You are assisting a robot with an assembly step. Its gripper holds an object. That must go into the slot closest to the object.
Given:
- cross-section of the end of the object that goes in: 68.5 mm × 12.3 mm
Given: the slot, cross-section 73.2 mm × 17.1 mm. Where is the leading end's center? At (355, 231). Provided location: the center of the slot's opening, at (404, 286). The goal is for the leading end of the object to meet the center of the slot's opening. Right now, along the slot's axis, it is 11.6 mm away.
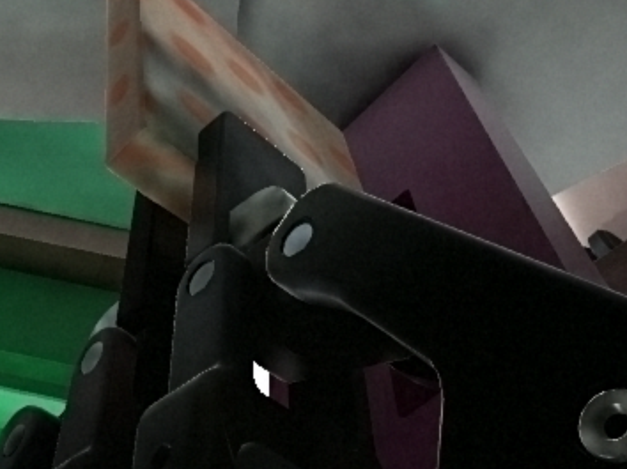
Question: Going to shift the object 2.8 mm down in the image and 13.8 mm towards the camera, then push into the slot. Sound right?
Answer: Not yet. Swing the object's tail end 3 degrees up in the image and 14 degrees away from the camera, pivoting on its leading end. Roll it 4 degrees counterclockwise, as seen from its tail end. Then make that move, and slide it straight in.
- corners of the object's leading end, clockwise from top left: (311, 159), (344, 131), (414, 327), (370, 356)
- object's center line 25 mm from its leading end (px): (283, 180)
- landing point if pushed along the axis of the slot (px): (389, 259)
